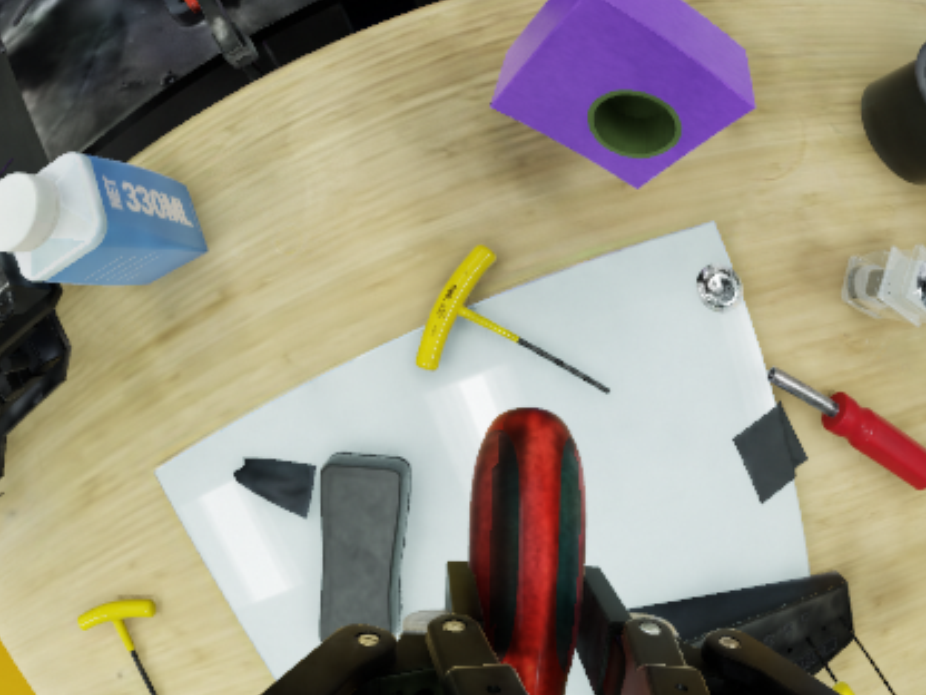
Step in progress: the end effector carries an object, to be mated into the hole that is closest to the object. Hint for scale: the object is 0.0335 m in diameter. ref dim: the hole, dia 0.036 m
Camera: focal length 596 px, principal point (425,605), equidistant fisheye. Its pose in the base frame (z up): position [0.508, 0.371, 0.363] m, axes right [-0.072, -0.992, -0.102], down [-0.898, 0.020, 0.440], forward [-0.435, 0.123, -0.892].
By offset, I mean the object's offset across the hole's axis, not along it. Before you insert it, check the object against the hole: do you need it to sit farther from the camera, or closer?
Farther

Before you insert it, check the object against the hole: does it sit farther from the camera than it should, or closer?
Closer

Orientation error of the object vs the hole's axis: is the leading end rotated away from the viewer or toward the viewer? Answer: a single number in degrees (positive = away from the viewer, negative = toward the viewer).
0.8

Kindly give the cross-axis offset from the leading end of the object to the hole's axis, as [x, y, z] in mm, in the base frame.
[-10.4, -22.6, -7.1]

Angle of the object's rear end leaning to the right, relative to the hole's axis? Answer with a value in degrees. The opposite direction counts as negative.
9.9

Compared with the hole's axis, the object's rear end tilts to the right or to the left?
right

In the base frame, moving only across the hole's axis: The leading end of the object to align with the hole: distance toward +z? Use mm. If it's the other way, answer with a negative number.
-7

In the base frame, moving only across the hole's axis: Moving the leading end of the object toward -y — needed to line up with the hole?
yes

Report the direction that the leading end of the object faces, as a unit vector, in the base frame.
[0.85, -0.06, -0.53]
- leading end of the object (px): (528,414)
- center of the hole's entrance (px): (634,125)
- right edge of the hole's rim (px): (675,133)
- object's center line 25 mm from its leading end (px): (528,493)
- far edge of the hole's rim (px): (629,153)
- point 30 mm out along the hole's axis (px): (631,166)
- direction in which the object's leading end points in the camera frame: [0.05, -0.99, 0.09]
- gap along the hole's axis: 158 mm
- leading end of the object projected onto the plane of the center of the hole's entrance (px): (583,96)
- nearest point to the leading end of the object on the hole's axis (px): (598,442)
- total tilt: 10.0°
